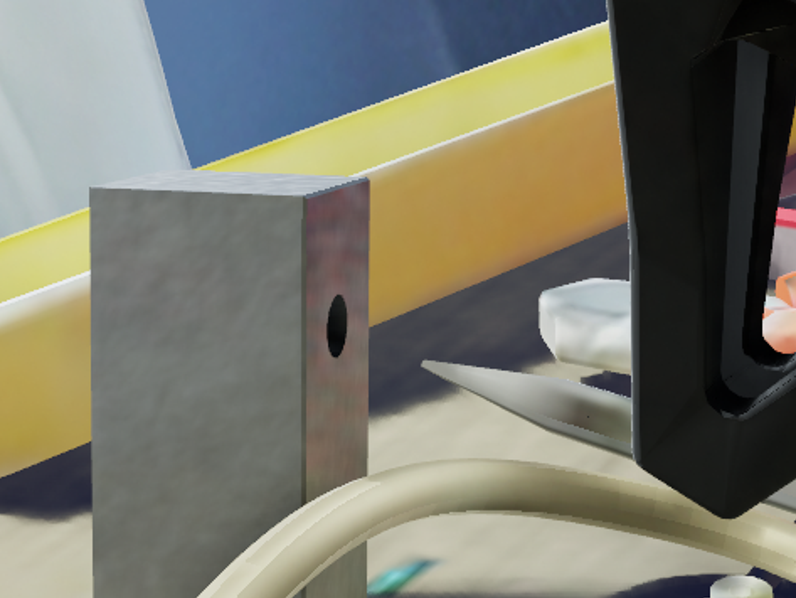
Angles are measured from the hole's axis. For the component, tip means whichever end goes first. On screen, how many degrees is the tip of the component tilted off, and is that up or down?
12°, up

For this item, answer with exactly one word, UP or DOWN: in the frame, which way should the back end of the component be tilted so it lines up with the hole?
UP

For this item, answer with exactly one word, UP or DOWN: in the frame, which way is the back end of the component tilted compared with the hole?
DOWN

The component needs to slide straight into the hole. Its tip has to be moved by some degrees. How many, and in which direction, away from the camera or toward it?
7 degrees, toward the camera.

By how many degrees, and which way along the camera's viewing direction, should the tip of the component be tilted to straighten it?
7° toward the camera

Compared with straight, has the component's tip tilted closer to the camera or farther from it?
Farther from the camera.

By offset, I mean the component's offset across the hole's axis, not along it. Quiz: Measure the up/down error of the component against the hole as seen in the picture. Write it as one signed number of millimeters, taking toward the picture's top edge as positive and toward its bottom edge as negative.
-4 mm

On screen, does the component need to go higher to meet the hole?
Yes

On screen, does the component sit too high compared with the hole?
No

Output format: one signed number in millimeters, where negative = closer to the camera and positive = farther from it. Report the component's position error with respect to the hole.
-3
